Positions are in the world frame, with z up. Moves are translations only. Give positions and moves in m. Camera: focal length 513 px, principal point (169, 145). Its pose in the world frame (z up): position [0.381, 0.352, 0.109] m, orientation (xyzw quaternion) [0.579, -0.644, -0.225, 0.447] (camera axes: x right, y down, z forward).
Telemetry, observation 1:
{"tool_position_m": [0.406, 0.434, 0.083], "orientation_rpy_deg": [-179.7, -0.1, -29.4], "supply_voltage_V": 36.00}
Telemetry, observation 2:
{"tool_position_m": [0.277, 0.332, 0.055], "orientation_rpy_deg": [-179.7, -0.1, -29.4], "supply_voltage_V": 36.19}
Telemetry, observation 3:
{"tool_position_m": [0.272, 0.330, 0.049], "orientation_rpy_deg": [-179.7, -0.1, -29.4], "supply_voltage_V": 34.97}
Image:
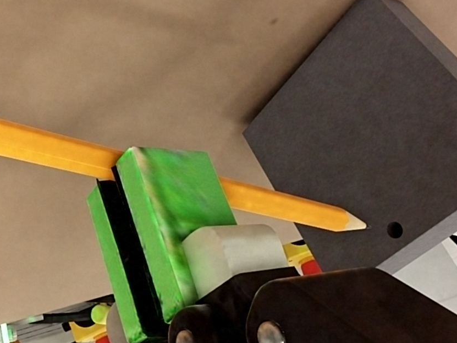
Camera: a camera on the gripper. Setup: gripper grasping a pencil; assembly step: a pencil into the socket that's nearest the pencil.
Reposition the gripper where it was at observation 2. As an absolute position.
[0.277, 0.332, 0.055]

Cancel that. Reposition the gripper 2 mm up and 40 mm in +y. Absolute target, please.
[0.272, 0.370, 0.051]

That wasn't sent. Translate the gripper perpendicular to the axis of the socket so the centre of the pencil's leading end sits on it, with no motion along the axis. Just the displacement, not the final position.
[-0.004, 0.002, -0.001]
